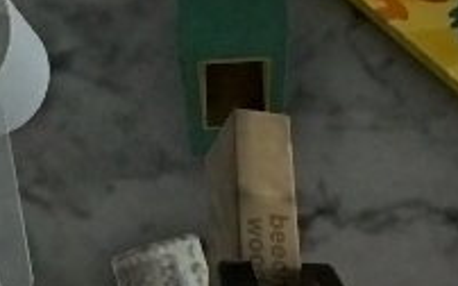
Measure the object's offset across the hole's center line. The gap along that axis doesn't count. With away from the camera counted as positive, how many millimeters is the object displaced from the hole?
-4 mm

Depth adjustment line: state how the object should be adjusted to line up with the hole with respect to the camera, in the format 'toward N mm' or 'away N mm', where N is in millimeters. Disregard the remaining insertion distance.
away 4 mm

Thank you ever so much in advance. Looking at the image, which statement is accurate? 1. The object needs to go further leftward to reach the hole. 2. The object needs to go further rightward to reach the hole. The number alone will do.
1

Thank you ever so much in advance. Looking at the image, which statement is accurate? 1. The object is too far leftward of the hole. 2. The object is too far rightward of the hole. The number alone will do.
2

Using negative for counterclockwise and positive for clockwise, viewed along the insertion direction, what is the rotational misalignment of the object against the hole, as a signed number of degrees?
+19°

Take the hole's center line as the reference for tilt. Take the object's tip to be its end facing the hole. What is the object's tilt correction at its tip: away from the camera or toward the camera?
The tip needs 4° away from the camera.
